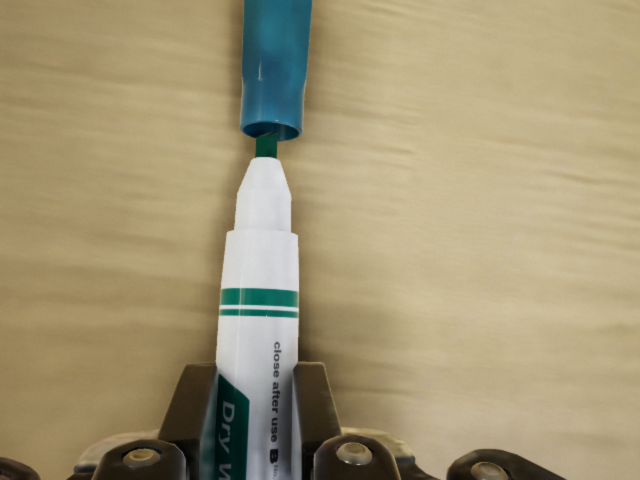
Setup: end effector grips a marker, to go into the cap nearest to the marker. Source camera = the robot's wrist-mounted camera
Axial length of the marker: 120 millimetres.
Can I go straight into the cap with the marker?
Yes. It's lined up and straight, so guide it straight in.
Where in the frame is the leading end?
(269, 130)
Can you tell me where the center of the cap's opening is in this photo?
(271, 131)
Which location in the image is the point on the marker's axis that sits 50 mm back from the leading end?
(259, 351)
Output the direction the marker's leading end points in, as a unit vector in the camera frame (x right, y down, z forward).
[0.03, -0.99, 0.15]
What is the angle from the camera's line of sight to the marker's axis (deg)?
71°
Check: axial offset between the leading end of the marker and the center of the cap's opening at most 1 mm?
Yes
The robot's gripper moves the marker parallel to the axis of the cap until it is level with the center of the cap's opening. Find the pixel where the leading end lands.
(269, 129)
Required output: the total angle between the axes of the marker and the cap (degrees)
1°
